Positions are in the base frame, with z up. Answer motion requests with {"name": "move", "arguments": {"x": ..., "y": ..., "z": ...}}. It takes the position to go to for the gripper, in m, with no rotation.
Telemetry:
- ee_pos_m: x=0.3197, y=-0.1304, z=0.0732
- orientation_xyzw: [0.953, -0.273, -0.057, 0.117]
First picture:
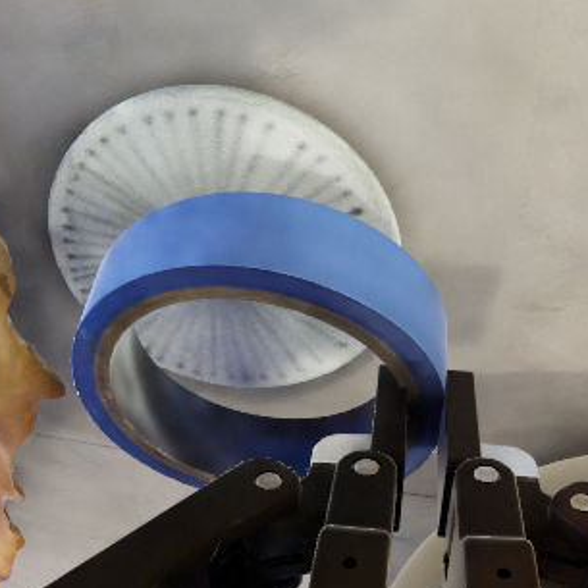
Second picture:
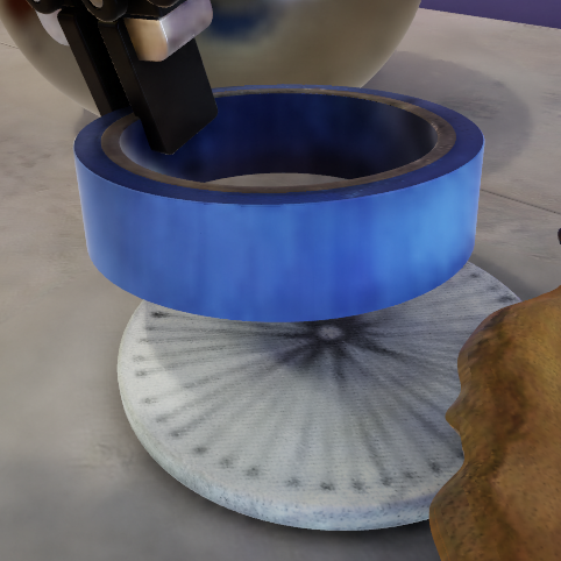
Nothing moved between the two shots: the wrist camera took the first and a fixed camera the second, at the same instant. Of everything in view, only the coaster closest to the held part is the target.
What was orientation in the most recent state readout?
[0.953, -0.273, -0.057, 0.117]
